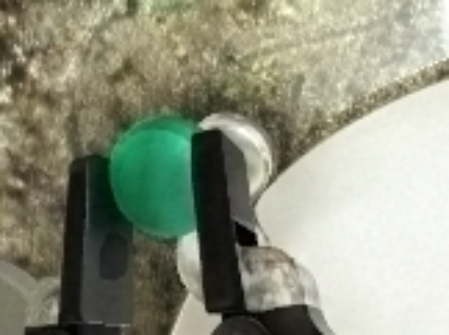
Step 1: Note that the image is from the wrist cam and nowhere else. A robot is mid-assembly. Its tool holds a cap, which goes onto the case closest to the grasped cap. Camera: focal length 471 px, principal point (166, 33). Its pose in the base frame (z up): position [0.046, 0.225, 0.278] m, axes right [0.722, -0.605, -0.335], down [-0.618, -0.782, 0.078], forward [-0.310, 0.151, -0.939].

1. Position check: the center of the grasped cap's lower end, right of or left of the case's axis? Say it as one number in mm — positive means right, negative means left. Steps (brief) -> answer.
Leading end at (170, 170), case at (225, 165)
Gap along the axis ≈ 21.8 mm
Pushed straight on, it lands at (192, 146)
Its miss has a component of 32.6 px left
Scale that way ≈ 3.1 px/mm
Offset = 32.6 / 3.1 = 10.5 mm
Answer: -10.5
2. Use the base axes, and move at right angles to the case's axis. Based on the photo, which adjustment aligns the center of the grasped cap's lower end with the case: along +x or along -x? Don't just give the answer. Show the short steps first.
Move right ≈ 10.5 mm, along [0.77, -0.64, 0.00]
Move down in the image ≈ 4.9 mm, along [-0.64, -0.77, 0.00]
x: 10.5 × 0.77 + 4.9 × -0.64 = 4.9 mm
Answer: +x
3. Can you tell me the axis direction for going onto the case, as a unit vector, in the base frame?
[0.00, 0.00, -1.00]
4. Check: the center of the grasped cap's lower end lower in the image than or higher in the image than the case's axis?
Higher
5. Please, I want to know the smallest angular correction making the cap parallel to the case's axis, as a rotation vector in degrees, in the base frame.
[-2, 0, 0]
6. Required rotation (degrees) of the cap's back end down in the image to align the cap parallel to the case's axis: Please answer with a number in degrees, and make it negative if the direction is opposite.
-1
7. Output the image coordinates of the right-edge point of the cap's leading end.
(228, 177)
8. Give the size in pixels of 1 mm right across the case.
3.2
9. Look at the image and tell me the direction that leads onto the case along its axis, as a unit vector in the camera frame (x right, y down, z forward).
[0.34, -0.08, 0.94]
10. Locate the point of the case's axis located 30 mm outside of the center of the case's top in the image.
(199, 206)
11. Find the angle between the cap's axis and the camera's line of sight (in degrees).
28
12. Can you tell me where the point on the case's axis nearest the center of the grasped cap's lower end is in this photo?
(207, 193)
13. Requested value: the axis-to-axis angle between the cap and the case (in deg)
2
